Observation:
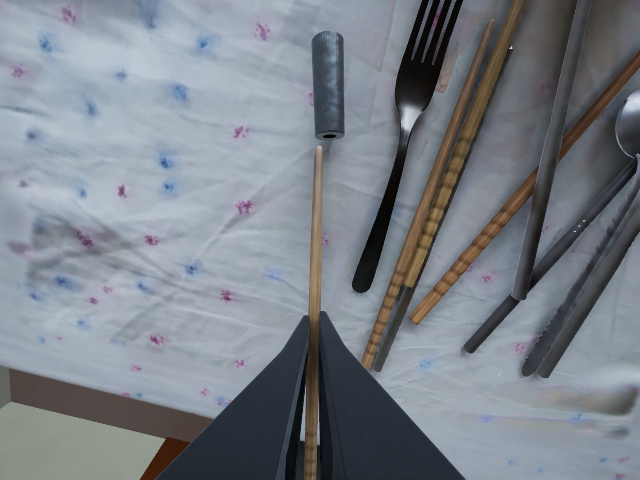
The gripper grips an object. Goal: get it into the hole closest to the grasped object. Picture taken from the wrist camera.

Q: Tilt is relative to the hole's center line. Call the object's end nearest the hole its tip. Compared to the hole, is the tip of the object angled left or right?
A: Right.
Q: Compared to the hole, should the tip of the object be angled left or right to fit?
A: Left.
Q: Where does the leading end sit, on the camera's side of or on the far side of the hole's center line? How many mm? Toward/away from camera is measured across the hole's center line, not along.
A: 5.2 mm to the camera's side
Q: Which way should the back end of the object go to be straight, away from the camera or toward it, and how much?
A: Away from the camera, 3.7 degrees.
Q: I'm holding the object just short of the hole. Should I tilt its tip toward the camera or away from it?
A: Toward the camera.
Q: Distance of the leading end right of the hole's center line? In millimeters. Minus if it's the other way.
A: -5.0
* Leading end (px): (318, 146)
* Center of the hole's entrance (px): (329, 136)
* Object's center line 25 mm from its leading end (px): (317, 203)
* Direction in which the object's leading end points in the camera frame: [0.03, -0.99, -0.16]
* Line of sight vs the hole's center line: 75.6°
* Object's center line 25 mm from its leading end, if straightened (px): (321, 203)
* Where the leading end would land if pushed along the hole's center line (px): (318, 133)
